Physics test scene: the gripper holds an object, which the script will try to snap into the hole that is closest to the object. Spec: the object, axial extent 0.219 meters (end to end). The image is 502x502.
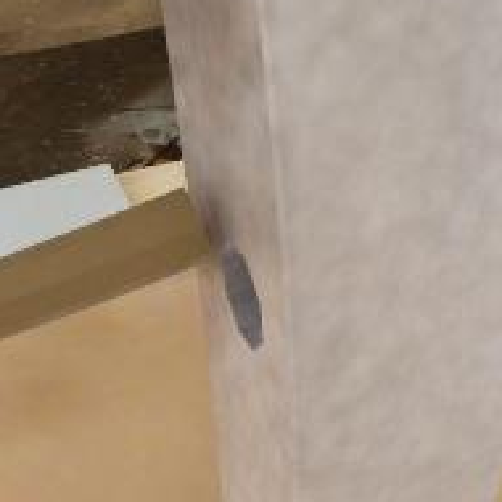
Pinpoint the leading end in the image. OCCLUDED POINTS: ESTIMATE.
[198, 222]

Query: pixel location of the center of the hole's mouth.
[241, 296]

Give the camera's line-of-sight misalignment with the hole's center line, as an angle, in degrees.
75°

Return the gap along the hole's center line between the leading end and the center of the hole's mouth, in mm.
1.9 mm

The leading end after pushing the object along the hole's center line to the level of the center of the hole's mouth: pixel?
[213, 218]

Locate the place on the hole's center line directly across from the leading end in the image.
[225, 300]

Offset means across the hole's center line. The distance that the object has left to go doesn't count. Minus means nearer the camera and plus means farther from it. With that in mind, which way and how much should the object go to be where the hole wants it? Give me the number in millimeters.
-3.3 mm

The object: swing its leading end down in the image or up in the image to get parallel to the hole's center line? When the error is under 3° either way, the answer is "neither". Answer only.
down

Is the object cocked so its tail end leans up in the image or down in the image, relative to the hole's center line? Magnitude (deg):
down, 8°

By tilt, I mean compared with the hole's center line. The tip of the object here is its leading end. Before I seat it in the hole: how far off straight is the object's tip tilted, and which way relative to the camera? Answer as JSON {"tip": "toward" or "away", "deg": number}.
{"tip": "toward", "deg": 10}
